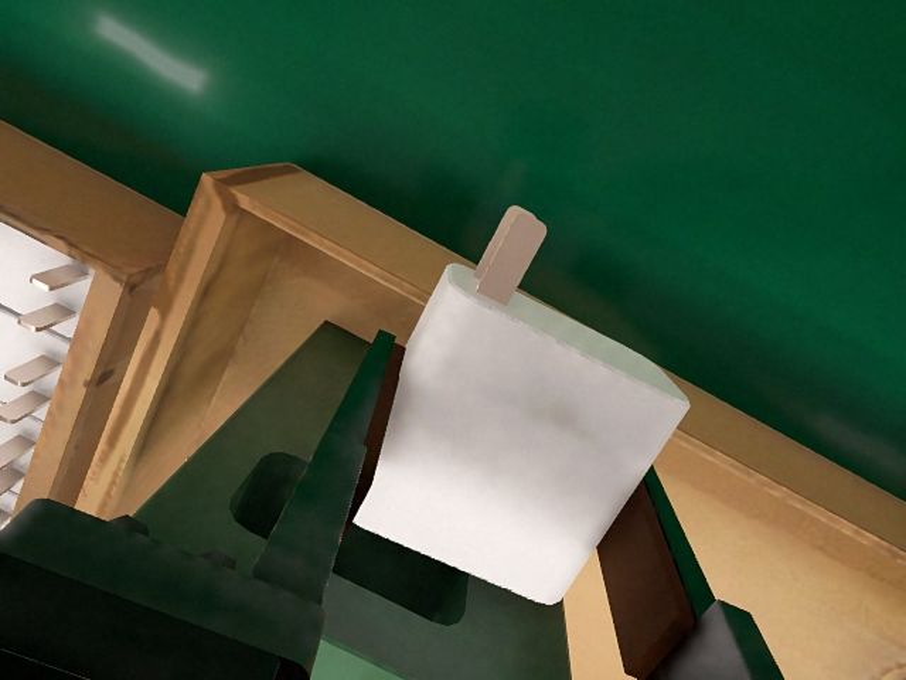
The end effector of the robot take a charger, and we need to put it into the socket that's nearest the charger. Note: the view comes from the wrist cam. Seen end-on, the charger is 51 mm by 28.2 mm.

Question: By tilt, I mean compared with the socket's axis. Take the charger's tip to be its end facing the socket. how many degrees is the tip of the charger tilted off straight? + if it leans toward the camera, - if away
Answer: +3°
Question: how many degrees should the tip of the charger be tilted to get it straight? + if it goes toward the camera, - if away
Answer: -3°
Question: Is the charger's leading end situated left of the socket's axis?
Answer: no
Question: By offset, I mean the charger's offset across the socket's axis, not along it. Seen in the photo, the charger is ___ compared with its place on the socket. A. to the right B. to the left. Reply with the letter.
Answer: A
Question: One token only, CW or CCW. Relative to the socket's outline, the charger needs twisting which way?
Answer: CW
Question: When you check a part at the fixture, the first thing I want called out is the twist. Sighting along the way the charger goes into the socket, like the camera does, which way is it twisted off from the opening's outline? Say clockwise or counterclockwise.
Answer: counterclockwise
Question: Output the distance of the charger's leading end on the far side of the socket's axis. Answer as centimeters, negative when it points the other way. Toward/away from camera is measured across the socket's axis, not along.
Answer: 0.63
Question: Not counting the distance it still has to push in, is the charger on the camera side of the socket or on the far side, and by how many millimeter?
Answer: On the far side, 6.3 mm.
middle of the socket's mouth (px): (358, 531)
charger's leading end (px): (449, 526)
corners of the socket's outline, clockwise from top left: (272, 443), (471, 544), (462, 637), (216, 515)
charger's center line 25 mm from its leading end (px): (505, 431)
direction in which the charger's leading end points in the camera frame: [-0.46, 0.85, 0.26]
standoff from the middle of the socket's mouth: 0.88 cm
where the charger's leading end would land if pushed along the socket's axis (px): (431, 556)
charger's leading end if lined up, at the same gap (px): (376, 500)
